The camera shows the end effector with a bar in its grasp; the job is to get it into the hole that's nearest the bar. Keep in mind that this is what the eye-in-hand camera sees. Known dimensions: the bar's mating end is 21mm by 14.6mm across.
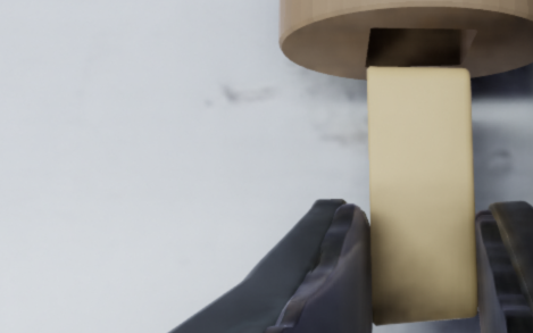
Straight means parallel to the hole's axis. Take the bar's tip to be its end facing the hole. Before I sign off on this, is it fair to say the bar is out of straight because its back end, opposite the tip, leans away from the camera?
Yes

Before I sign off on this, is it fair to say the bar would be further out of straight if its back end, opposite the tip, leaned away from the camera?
Yes

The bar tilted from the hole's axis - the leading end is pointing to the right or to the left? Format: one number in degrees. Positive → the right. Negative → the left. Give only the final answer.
-1

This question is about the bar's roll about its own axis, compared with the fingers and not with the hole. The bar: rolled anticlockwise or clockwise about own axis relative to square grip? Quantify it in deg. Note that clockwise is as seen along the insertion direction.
clockwise, 2 deg

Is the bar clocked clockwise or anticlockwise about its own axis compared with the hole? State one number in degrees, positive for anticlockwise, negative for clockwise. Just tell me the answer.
4

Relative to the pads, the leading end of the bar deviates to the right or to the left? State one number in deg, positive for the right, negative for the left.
0

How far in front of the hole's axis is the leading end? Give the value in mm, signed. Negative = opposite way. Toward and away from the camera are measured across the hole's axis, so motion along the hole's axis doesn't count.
2.1

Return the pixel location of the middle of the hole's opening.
(418, 49)

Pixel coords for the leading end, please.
(417, 72)

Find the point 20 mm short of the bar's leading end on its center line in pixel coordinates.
(422, 208)

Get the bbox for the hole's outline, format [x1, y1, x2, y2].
[365, 27, 476, 67]

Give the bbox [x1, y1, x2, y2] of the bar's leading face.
[367, 62, 468, 82]

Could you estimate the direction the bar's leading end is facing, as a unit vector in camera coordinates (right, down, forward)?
[-0.03, -0.99, 0.11]

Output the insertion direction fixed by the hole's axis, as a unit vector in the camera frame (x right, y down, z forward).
[-0.02, -0.97, 0.23]

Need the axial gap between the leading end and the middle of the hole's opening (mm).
4.2 mm

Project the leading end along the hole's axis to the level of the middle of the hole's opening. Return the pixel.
(417, 45)

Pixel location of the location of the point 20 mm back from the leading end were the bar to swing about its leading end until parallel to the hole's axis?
(420, 207)

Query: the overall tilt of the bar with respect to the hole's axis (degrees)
7 deg
